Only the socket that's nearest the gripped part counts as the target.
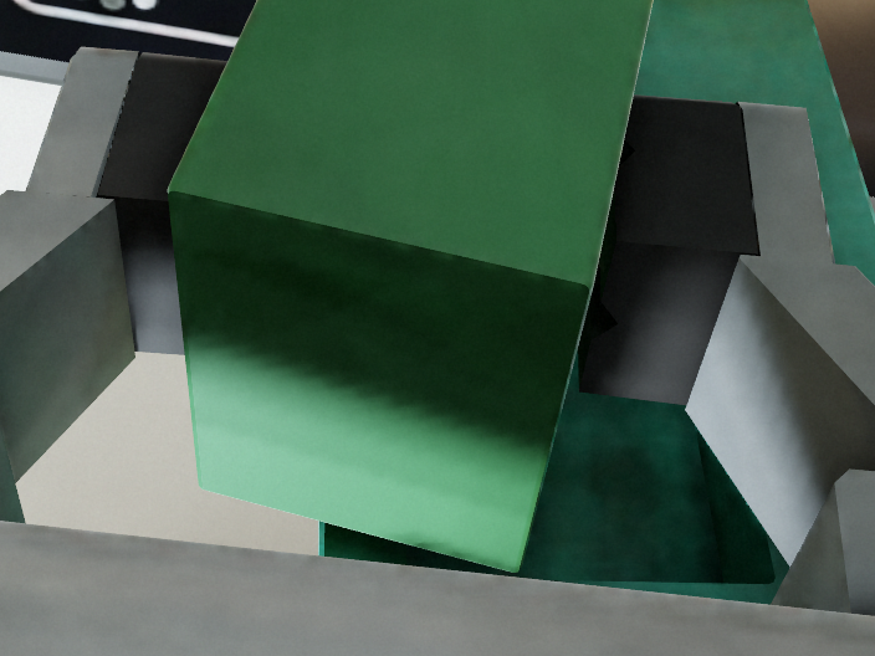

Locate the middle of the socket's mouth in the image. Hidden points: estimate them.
[565, 365]
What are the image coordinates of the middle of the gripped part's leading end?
[412, 340]
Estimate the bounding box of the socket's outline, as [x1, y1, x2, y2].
[395, 188, 776, 584]
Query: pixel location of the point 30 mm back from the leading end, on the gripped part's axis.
[438, 95]
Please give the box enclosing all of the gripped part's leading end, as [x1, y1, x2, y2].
[196, 151, 598, 577]
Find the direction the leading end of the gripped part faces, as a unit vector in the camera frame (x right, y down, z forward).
[0.00, 0.65, 0.76]
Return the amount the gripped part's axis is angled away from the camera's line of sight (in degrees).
36°
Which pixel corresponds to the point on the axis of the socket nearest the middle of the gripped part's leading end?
[572, 337]
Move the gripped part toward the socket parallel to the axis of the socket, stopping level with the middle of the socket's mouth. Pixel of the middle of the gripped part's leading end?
[410, 368]
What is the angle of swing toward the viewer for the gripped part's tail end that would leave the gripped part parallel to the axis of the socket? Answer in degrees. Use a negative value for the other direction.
-1
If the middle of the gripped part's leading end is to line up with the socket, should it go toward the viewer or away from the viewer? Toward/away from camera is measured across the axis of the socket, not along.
Away
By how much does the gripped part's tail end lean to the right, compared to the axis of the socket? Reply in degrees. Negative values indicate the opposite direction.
0
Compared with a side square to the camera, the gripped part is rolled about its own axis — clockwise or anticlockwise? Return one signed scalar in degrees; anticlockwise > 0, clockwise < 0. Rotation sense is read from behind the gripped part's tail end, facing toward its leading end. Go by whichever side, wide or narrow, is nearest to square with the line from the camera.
-9
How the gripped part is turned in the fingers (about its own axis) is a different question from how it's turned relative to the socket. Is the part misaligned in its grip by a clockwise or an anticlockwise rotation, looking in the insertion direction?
Clockwise
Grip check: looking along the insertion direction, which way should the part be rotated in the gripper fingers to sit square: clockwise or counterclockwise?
Counterclockwise
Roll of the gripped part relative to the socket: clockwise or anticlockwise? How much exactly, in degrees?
Clockwise, 15°
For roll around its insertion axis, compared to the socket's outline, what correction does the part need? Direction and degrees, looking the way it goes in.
Counterclockwise 15°
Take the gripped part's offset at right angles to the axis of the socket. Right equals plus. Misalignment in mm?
-13.5 mm
